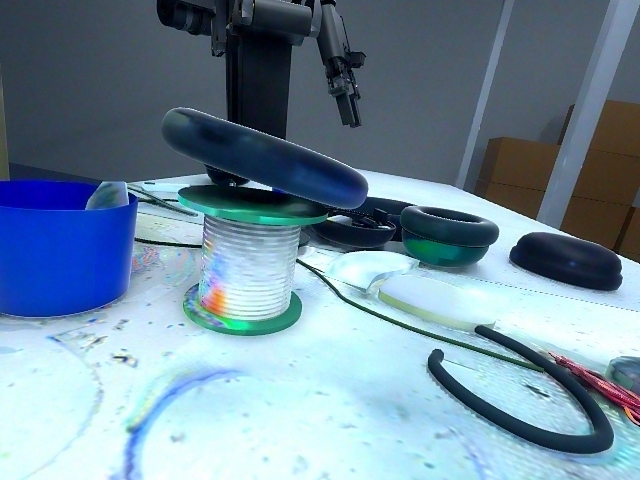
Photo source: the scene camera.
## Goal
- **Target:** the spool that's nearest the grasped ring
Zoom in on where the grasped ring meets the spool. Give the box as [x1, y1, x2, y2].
[70, 80, 370, 380]
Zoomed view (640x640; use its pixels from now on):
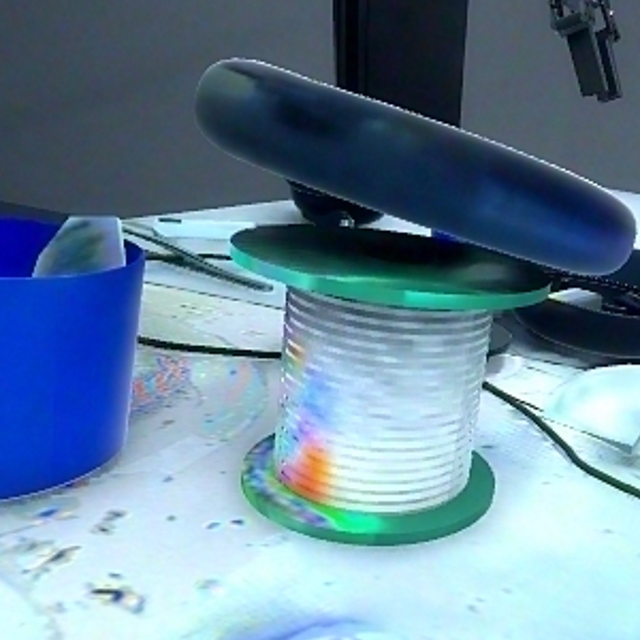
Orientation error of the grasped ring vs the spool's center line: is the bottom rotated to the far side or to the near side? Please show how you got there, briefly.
If it were straight, the grasped ring would be seen about 83° from end-on
It's seen about 87° from end-on
Its top leans 87 - 83 = 4° to the far side, so its bottom points to the near side
Answer: Near side
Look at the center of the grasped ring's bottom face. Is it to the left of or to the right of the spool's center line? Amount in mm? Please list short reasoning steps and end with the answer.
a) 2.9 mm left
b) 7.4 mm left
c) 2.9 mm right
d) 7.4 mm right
Bottom at [415, 216], spool at [398, 254]
Gap along the axis ≈ 9.5 mm
Pushed straight on, it lands at [410, 256]
Its miss has a component of 12.6 px right
Scale that way ≈ 4.3 px/mm
Offset = 12.6 / 4.3 = 2.9 mm
Answer: c
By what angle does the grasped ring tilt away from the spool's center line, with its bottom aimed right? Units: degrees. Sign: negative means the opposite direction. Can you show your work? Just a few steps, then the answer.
Bottom at [415, 216]
20 mm back along its center line: [441, 133]
If it were straight, that would be at [425, 128]
The difference has a component of 16.4 px right
At about 4.45 px/mm, that's 16.4 / 4.45 = 3.7 mm
Its top leans asin(3.7 / 20) = 11° that way, so its bottom points left
Answer: -11
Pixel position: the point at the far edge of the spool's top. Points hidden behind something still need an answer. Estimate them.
[401, 231]
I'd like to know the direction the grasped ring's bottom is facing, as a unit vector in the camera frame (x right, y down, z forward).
[-0.33, 0.93, 0.16]
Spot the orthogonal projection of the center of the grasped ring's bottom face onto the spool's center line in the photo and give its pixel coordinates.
[402, 214]
